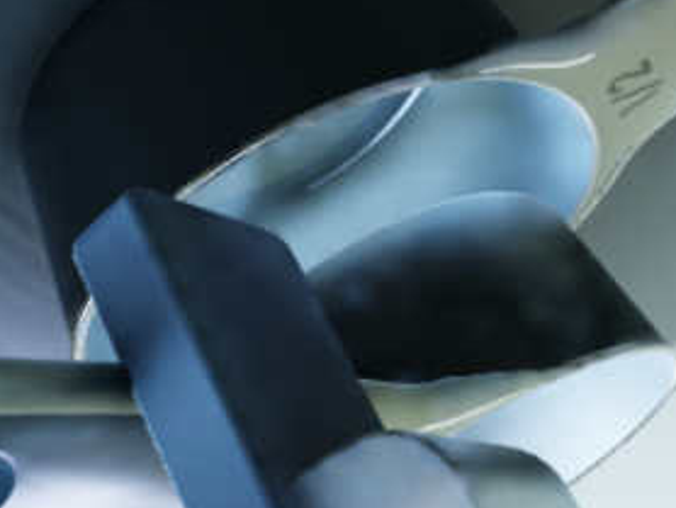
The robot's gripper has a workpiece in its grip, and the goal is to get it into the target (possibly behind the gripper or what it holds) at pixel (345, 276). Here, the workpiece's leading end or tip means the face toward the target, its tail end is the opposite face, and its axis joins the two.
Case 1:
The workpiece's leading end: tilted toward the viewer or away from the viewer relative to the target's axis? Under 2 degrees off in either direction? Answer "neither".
Toward

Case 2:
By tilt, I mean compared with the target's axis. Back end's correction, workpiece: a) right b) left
b

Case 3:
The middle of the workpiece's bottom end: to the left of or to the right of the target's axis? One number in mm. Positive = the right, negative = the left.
0

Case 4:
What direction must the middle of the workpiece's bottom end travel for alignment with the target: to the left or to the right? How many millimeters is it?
0 mm

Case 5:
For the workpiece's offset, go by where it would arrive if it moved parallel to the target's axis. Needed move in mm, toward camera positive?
5 mm

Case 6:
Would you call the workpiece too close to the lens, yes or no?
No
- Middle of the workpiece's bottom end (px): [371, 322]
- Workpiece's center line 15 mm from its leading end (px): [431, 418]
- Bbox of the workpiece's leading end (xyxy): [185, 185, 551, 439]
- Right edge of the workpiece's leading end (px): [551, 213]
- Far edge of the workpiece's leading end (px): [401, 380]
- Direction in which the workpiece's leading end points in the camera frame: [-0.46, -0.80, 0.39]
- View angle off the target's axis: 63.4 degrees
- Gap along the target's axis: 5 mm
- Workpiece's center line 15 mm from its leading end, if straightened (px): [423, 419]
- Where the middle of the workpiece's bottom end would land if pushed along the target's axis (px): [355, 292]
